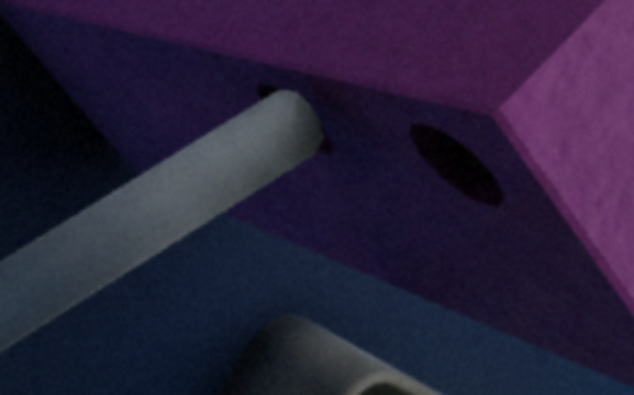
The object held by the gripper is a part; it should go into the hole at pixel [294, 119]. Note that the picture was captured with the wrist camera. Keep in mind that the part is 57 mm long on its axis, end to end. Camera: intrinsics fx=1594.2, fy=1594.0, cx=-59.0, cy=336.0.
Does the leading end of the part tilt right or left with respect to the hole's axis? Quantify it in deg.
Right, 14 degrees
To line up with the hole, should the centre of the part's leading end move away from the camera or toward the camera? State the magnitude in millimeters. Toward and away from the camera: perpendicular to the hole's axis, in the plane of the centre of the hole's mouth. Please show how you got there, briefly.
Leading end at (305,117), hole at (294,119)
Gap along the axis ≈ 1.8 mm
Pushed straight in, it lands at (320,101)
Its miss has a component of 31.2 px toward the camera
Scale that way ≈ 3.42 px/mm
Offset = 31.2 / 3.42 = 9.1 mm
Final answer: Away, 9.1 mm
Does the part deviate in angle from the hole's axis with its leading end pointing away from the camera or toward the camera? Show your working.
If it were straight, the part would be seen about 74° from end-on
It's seen about 65° from end-on
Its back end leans 74 - 65 = 9° toward the camera, so its leading end points away from the camera
Final answer: Away
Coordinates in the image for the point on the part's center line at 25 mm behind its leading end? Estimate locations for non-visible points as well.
(50,270)
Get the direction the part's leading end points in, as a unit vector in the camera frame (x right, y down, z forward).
[0.85, -0.51, 0.17]
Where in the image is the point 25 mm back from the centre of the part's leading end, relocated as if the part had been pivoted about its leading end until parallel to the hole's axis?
(91,334)
